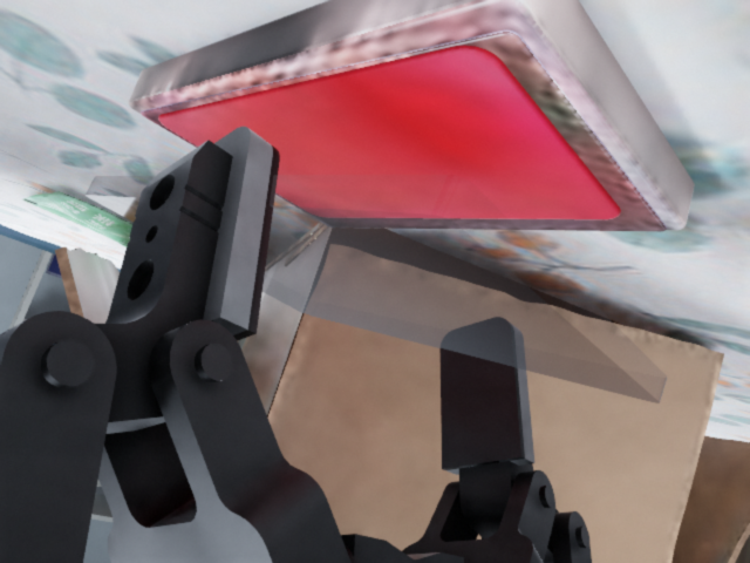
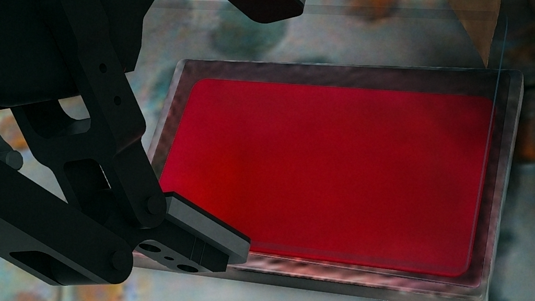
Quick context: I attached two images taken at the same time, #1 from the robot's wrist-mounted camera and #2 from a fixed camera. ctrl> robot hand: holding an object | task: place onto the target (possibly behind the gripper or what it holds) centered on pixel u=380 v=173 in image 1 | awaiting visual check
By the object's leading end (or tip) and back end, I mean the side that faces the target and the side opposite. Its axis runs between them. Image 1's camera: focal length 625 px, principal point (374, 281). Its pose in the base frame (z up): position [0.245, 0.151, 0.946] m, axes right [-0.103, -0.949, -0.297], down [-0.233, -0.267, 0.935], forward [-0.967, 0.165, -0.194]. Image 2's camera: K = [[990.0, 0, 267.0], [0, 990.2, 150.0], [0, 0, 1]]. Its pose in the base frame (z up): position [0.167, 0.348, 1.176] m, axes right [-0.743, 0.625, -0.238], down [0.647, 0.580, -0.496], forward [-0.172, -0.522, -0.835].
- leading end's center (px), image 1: (348, 268)
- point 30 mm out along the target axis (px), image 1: (344, 283)
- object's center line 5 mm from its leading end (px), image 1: (340, 287)
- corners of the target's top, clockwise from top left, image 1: (136, 116), (507, 30), (674, 241), (329, 229)
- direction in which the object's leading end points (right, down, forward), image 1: [0.37, -0.90, 0.20]
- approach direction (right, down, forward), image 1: [0.30, -0.94, 0.19]
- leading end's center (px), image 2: (286, 122)
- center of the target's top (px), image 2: (316, 156)
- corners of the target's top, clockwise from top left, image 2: (186, 50), (512, 72), (479, 287), (123, 238)
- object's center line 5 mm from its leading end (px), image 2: (283, 114)
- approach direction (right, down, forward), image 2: [0.24, 0.50, 0.84]
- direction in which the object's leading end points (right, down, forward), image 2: [0.21, 0.43, 0.88]
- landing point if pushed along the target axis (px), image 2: (304, 163)
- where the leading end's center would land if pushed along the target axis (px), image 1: (381, 166)

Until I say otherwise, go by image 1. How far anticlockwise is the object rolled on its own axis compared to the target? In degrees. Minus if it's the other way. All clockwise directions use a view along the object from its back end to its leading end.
1

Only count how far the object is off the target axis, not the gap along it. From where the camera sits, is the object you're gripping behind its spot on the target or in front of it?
In front

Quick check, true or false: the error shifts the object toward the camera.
True

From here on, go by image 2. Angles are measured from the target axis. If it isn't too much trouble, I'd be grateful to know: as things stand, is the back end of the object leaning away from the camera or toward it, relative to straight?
Toward
